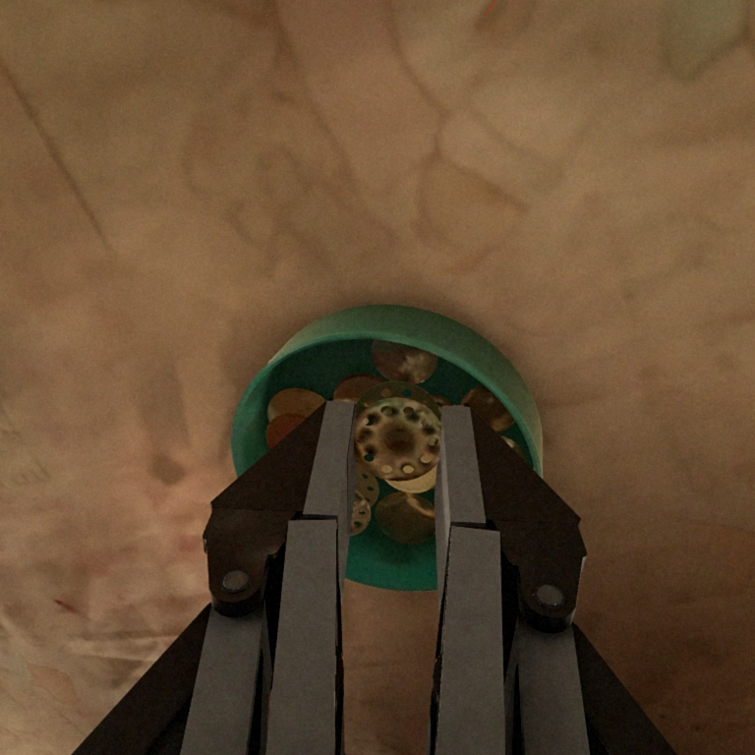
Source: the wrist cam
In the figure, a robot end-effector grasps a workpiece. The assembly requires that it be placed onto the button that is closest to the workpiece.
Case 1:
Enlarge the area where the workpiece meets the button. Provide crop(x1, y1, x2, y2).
crop(350, 270, 540, 460)
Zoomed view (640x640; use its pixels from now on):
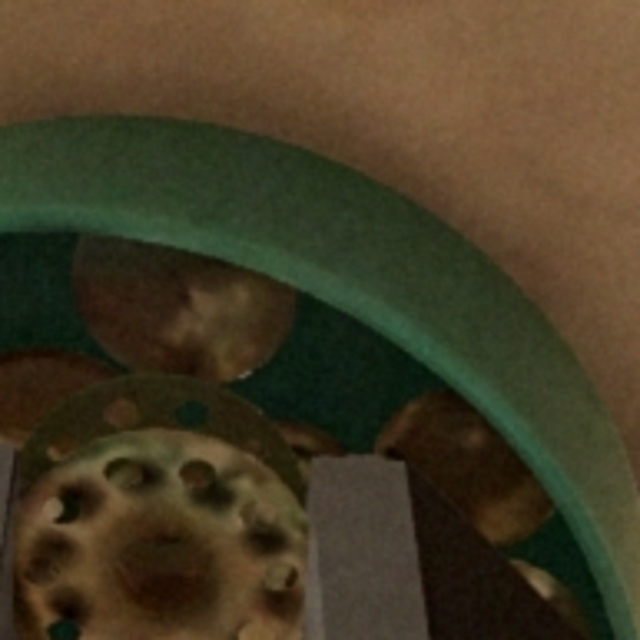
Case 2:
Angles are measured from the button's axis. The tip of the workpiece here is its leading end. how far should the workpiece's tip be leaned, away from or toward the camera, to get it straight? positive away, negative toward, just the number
-12°
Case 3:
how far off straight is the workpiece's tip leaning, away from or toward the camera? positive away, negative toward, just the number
+12°
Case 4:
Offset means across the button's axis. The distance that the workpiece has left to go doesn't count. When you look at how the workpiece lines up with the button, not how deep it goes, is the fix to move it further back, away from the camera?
No
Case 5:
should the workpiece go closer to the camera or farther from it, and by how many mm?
closer to the camera, 3 mm
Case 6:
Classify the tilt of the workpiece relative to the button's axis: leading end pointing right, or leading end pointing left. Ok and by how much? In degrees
8 deg left
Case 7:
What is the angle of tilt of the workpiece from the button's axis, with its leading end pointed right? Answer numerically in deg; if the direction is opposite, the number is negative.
-8
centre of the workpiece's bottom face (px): (157, 506)
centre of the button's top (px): (179, 294)
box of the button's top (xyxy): [69, 189, 293, 391]
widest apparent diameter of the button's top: 230 px
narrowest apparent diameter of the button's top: 196 px
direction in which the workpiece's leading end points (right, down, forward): [0.04, -0.37, 0.93]
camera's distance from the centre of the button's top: 17.0 cm
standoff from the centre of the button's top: 23 mm
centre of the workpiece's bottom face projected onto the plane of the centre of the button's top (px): (220, 341)
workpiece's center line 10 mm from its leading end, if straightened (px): (125, 591)
